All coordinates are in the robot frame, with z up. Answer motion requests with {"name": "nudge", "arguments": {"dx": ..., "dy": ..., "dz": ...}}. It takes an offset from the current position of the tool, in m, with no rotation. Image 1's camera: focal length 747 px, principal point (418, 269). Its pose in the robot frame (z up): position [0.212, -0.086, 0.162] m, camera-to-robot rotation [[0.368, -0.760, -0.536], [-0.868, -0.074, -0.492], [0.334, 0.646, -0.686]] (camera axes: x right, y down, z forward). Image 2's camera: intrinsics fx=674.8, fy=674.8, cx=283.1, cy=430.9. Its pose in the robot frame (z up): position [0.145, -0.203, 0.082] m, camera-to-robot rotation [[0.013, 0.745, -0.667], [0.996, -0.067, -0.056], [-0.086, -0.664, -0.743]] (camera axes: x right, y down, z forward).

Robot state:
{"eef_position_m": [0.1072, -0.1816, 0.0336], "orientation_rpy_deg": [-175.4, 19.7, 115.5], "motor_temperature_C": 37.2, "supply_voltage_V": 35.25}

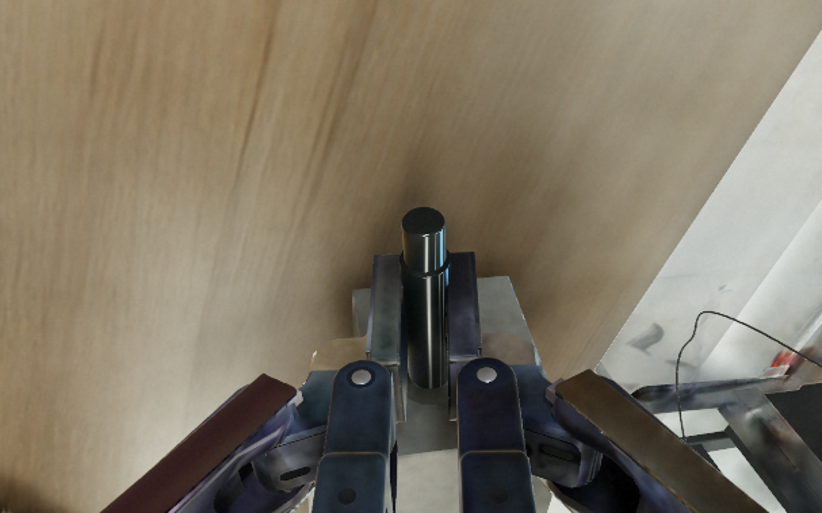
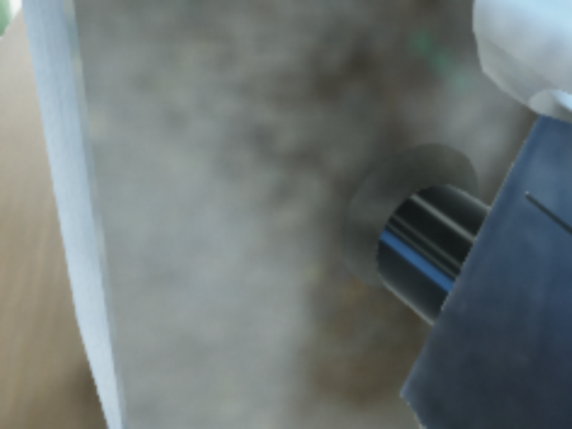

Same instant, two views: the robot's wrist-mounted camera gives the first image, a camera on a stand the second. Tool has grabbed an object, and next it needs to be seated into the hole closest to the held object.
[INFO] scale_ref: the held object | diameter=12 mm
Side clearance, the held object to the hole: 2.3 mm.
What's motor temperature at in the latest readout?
37.2 C
